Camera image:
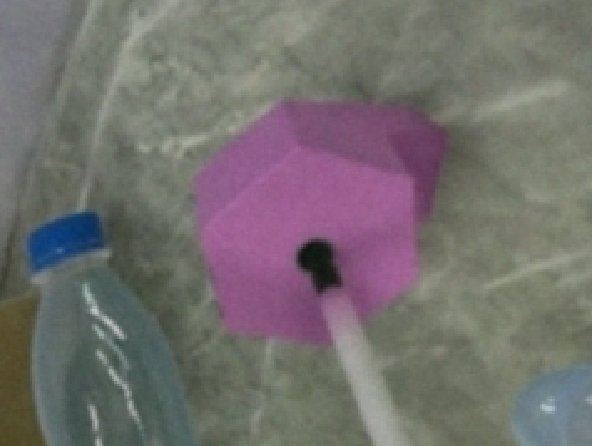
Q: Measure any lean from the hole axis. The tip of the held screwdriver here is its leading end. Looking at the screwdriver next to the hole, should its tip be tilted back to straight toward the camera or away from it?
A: Its tip should be tilted back away from the camera.
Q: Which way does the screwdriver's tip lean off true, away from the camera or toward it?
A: Toward
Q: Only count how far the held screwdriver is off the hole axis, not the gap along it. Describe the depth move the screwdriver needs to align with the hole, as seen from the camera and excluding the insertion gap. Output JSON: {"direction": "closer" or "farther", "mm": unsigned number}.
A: {"direction": "closer", "mm": 2}
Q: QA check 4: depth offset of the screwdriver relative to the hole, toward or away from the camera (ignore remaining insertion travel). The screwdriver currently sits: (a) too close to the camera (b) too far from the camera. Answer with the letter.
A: b
